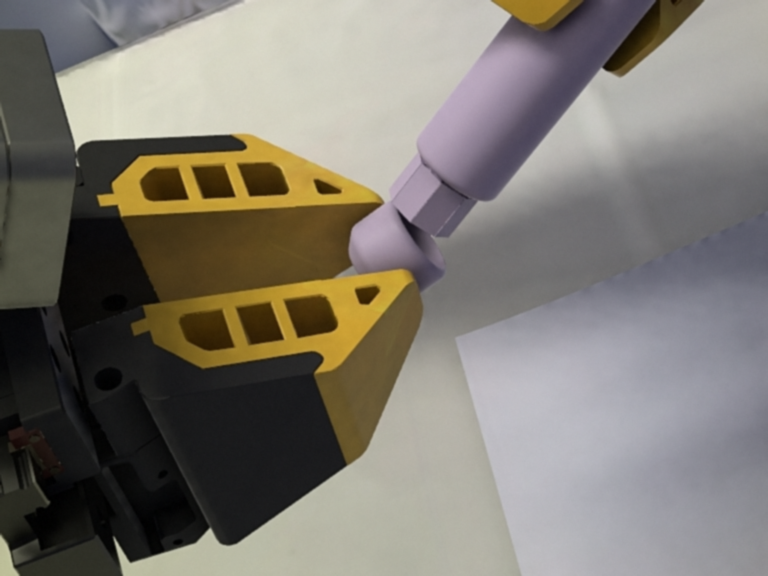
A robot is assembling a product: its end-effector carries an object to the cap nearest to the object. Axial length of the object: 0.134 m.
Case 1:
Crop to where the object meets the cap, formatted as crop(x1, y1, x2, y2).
crop(260, 0, 690, 430)
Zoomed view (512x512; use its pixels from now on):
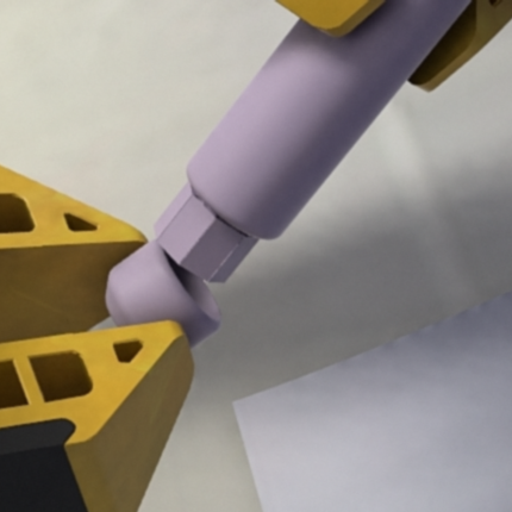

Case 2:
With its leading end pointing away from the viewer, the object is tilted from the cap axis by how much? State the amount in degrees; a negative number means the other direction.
7.4

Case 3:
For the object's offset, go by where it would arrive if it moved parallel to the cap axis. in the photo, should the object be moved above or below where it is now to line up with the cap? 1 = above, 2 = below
2

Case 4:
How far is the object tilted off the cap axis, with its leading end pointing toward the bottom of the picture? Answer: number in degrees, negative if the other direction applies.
15.4

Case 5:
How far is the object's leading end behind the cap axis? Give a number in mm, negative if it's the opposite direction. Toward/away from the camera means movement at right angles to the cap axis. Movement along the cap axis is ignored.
-12

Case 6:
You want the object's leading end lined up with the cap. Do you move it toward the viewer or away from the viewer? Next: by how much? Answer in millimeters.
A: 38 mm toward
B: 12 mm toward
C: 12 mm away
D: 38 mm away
C
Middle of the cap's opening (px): (191, 281)
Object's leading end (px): (189, 254)
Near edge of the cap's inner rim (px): (183, 287)
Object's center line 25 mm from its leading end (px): (270, 150)
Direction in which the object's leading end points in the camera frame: [-0.58, 0.73, 0.36]
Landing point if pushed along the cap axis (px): (166, 269)
